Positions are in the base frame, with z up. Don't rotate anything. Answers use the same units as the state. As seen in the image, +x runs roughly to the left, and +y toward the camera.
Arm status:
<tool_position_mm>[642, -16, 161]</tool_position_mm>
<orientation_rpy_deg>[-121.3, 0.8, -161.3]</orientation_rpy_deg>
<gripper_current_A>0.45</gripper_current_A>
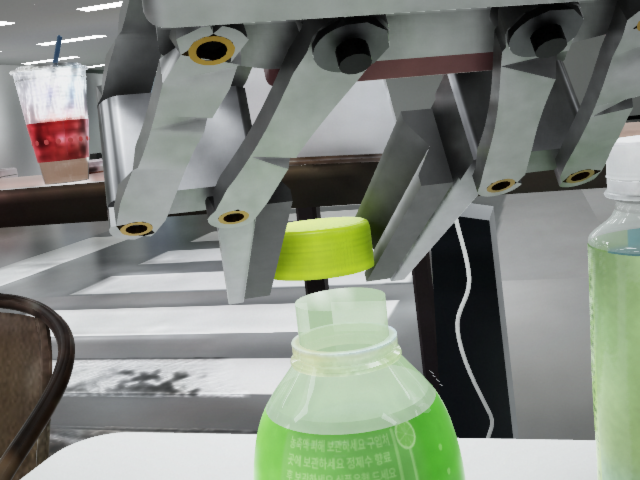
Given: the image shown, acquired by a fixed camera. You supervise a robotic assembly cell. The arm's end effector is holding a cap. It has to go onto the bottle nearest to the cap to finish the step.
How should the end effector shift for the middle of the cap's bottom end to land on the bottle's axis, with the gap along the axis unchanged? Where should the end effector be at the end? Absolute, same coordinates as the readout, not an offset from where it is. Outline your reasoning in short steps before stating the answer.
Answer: Now at [642, -16, 161]
Move by [-5, 1, 0]
x: 642 - 5 = 637
y: -16 + 1 = -15
z: 161 + 0 = 161
Answer: [637, -15, 161]
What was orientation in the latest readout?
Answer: [-121.3, 0.8, -161.3]
